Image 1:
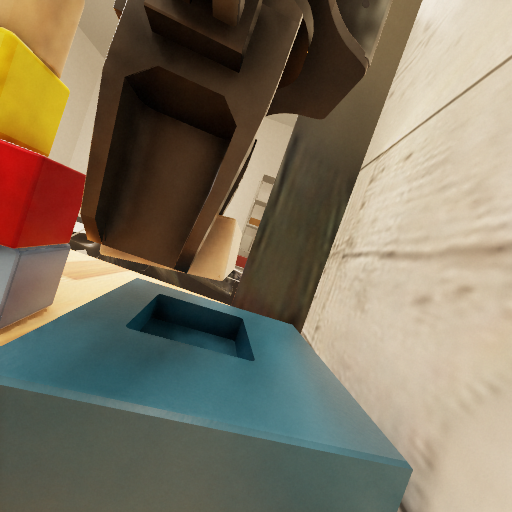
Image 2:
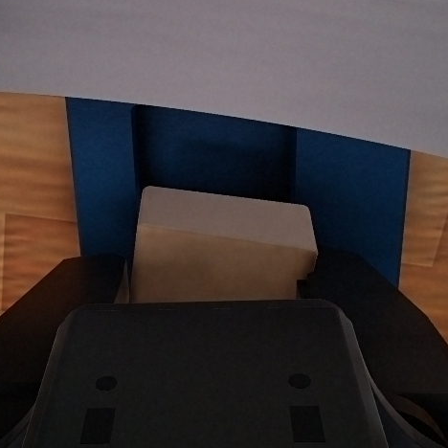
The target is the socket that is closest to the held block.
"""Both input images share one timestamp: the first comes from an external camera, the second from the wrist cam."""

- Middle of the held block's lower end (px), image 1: [180, 263]
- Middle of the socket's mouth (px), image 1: [198, 321]
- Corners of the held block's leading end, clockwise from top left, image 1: [96, 254], [152, 251], [234, 270], [222, 282]
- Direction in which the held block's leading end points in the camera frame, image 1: [-0.22, 0.98, 0.03]
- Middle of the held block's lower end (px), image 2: [214, 261]
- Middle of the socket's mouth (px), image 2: [214, 179]
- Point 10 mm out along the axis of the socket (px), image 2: [215, 200]
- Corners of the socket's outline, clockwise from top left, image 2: [130, 105], [297, 100], [293, 249], [139, 252]
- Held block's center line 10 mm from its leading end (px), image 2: [215, 294]
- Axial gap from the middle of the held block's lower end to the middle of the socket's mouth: 14.7 mm
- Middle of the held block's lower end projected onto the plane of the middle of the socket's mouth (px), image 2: [213, 227]
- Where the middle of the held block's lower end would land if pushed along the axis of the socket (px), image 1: [164, 311]

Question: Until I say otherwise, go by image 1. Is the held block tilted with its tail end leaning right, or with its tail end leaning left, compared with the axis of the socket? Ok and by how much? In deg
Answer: Left, 7 degrees

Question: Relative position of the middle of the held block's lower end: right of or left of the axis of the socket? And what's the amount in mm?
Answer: Left, 10.4 mm

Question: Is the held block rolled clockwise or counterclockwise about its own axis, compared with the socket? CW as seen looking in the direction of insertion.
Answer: Clockwise
